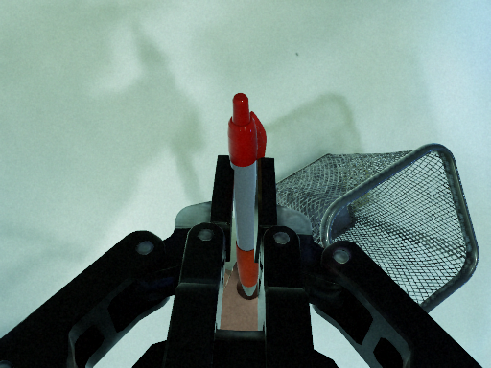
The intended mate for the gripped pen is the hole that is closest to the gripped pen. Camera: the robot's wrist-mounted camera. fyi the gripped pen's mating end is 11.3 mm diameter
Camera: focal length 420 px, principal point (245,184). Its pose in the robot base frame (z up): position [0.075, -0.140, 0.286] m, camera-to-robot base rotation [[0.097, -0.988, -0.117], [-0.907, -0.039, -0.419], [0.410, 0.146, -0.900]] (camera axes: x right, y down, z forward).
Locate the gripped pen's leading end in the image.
(249,292)

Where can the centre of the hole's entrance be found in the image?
(248,287)

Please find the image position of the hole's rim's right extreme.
(261,288)

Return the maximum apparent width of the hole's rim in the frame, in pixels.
25 px

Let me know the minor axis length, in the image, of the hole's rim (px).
24 px

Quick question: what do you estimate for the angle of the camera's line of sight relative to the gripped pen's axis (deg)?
25.7 degrees

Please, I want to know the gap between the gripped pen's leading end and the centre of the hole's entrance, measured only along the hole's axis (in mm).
1.9 mm

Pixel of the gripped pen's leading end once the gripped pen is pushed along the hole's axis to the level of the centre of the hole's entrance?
(248,293)

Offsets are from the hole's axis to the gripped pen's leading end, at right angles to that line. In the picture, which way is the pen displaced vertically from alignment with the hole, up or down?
Down

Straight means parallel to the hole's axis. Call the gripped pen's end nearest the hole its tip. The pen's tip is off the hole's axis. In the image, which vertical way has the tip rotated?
Down

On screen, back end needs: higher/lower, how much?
Lower, 9.1°

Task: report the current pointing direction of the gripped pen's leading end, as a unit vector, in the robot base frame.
[-0.72, -0.37, -0.58]

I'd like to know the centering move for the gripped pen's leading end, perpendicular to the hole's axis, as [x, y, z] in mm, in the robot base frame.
[3.1, -0.7, -2.3]

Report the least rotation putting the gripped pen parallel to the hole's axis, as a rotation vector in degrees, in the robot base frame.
[9, -11, -4]

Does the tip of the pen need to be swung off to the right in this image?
No.
